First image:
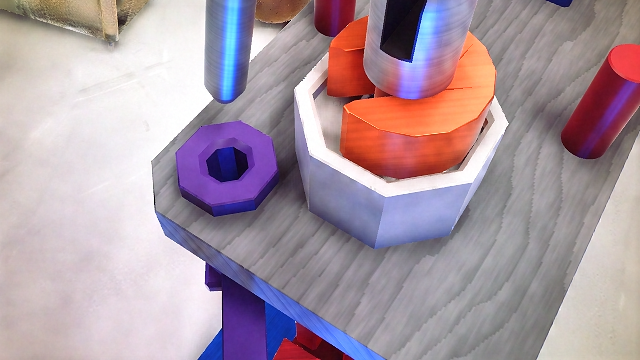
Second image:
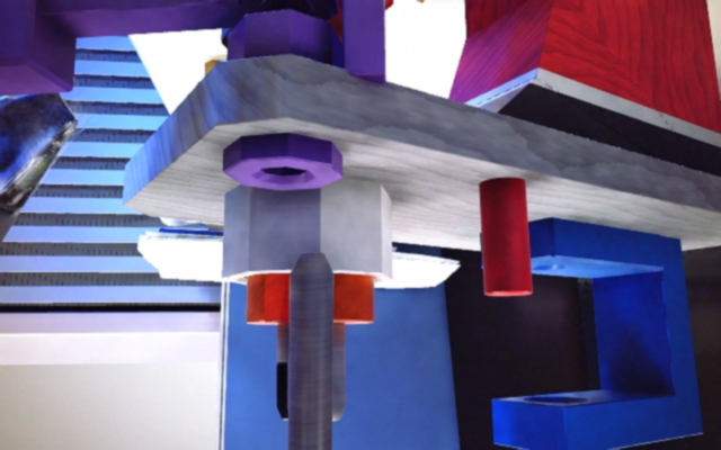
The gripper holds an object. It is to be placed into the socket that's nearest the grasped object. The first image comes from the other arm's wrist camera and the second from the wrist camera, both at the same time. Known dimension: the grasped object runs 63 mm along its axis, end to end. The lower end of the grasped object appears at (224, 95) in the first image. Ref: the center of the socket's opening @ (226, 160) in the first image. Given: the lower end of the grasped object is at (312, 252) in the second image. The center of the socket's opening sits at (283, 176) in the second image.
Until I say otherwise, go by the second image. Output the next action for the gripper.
Tilt the object's rear end 9° to the near side, pivoting on its leading end. Move the object 4.8 mm left. Then guide it straight in.
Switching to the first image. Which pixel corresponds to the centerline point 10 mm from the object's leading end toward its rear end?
(227, 54)
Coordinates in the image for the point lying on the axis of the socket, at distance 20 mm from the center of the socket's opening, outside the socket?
(211, 86)
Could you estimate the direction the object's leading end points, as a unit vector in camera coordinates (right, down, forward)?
[-0.18, 0.51, 0.84]
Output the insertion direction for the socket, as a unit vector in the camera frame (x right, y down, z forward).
[-0.02, 0.54, 0.84]
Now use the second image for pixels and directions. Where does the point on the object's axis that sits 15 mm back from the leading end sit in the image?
(311, 346)
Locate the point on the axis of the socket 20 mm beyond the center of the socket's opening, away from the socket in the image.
(281, 299)
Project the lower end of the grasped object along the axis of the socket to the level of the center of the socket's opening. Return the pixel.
(312, 177)
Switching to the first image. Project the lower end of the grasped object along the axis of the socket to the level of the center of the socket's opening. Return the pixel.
(232, 139)
